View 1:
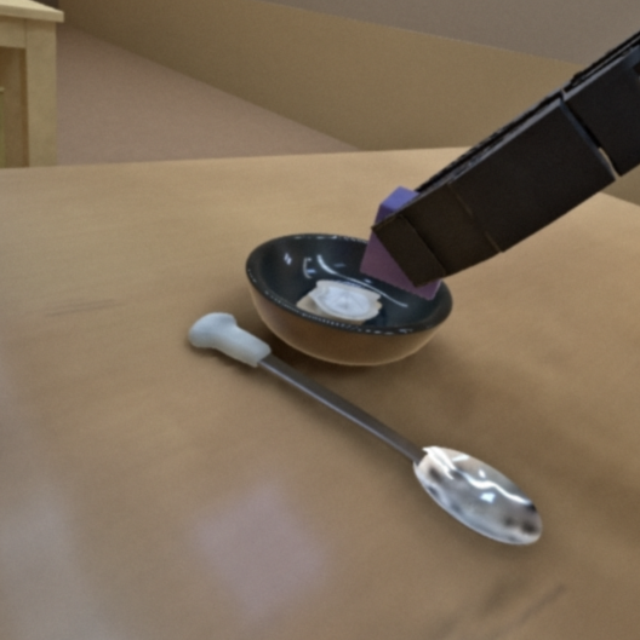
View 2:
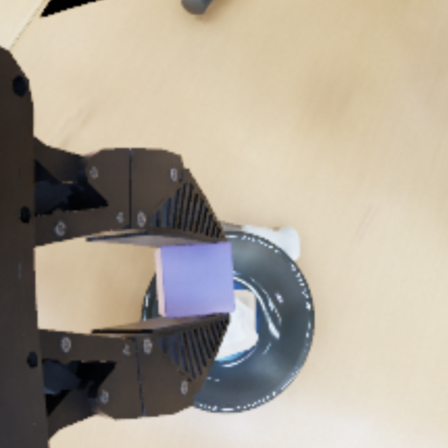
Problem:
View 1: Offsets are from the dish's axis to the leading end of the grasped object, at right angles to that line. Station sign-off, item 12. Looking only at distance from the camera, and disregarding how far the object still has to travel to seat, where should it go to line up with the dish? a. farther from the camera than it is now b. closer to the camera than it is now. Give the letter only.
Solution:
a
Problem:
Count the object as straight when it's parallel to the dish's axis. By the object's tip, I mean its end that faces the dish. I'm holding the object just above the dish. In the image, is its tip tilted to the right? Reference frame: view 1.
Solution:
No
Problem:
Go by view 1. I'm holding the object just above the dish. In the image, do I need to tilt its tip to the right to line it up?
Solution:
Yes
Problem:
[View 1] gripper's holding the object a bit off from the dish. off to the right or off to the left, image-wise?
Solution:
to the right
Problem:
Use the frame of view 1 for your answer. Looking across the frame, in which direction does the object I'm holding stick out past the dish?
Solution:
To the right.
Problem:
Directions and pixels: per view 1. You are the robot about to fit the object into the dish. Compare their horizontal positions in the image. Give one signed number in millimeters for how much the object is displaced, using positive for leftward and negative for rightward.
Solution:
-22 mm
